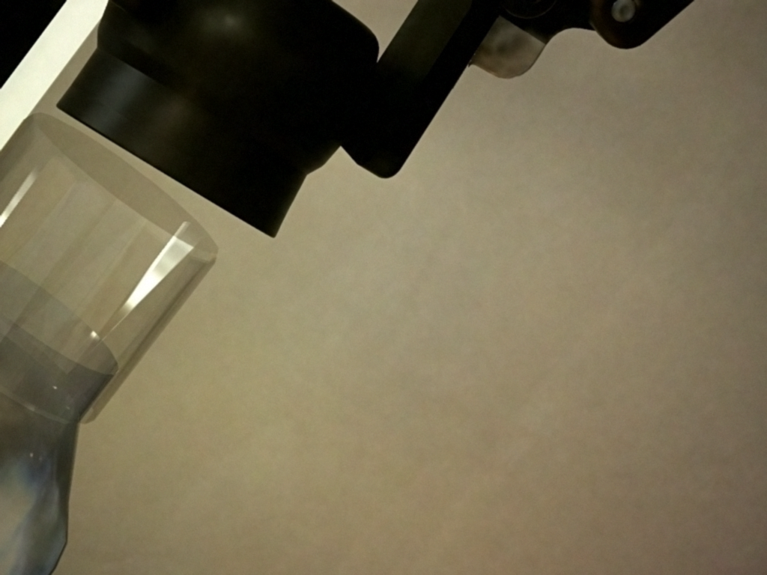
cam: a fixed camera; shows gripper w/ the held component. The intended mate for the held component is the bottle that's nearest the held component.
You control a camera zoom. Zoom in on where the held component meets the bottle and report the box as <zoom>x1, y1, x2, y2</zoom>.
<zoom>0, 0, 410, 410</zoom>
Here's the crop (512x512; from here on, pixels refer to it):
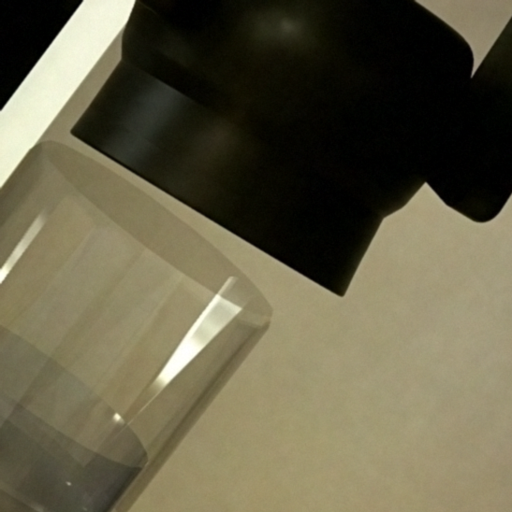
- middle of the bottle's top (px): [158, 227]
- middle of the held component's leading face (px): [206, 215]
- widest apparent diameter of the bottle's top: 289 px
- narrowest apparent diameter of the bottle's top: 43 px
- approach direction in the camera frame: [-0.61, 0.78, 0.12]
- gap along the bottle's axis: 5 mm
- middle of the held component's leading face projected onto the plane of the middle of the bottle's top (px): [184, 244]
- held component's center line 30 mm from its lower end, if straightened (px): [327, 56]
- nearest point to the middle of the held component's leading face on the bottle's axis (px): [179, 198]
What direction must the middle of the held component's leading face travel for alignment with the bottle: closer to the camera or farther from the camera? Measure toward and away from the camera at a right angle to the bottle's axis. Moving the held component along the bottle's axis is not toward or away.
closer
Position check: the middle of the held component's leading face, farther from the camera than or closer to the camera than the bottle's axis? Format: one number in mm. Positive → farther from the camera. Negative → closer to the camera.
3
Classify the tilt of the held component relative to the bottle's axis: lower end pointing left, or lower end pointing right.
right
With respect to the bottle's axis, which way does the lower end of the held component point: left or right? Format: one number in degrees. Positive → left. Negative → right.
-6
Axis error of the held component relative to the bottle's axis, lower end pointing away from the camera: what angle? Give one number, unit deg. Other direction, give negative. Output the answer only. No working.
-7
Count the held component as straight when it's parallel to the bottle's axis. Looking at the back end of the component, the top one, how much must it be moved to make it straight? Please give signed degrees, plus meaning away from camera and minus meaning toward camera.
-7°
